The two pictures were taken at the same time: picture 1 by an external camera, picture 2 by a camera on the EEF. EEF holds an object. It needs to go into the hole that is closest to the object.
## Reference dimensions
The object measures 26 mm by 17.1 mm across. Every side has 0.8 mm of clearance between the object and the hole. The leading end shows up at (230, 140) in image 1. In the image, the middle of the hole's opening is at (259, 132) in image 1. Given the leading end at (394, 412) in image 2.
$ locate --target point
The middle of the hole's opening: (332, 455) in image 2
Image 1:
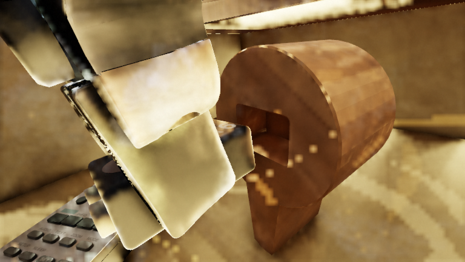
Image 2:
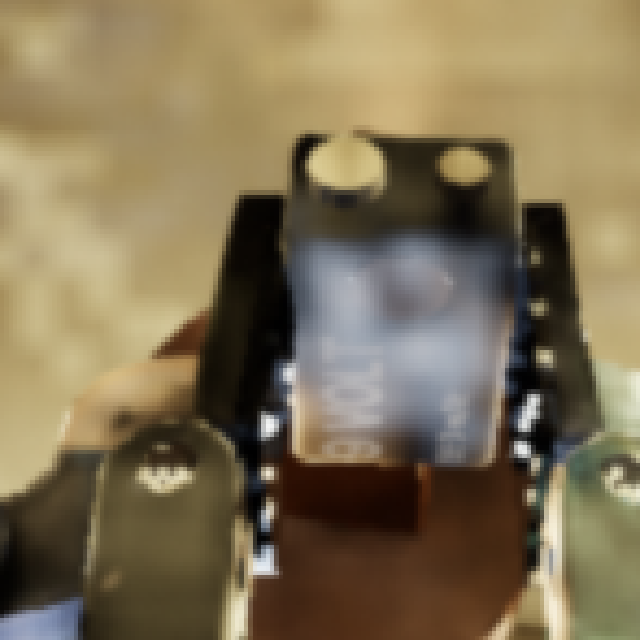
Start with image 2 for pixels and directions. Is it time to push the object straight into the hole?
Not yet. Swing the object's back end 5° right, pivoting on its leading end. Turn it 5° clockwise, as seen from its back end. Move the object 7 mm left and 3 mm closer to the camera. Then guide it straight in.
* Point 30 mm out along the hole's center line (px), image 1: (187, 161)
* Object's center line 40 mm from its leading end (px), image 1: (123, 193)
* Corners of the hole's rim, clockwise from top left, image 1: (235, 102), (290, 116), (287, 167), (238, 143)
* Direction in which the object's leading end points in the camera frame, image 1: [0.73, -0.34, 0.59]
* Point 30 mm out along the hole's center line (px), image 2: (349, 331)
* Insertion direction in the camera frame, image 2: [-0.11, 0.75, 0.65]
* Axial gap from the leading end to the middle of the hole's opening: 8 mm
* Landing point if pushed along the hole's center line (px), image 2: (387, 443)
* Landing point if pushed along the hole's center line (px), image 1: (247, 134)
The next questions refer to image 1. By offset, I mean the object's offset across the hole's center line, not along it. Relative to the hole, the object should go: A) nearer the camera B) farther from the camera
A
